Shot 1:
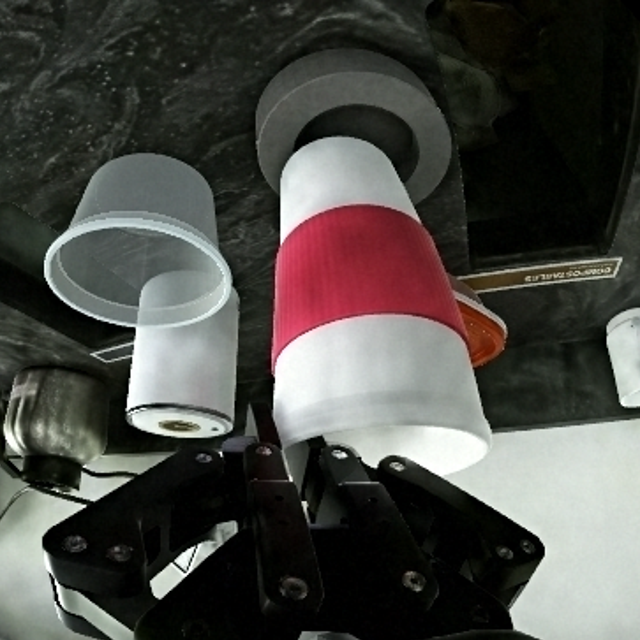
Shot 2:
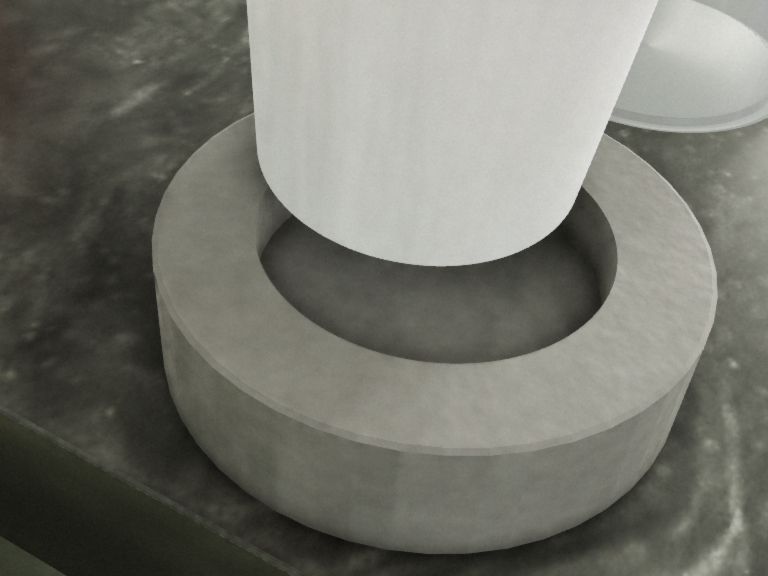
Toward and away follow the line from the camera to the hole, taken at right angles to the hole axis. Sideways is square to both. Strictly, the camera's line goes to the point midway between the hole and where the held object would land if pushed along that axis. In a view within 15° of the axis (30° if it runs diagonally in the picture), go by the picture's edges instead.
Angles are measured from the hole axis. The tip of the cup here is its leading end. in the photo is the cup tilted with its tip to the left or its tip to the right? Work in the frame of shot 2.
left
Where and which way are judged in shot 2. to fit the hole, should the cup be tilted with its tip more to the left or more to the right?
right
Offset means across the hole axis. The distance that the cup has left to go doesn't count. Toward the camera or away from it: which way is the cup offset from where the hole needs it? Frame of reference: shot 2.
Away
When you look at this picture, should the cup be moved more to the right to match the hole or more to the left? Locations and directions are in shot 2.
right
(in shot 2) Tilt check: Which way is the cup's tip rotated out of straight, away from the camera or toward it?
The tip is rotated 3° away from the camera.
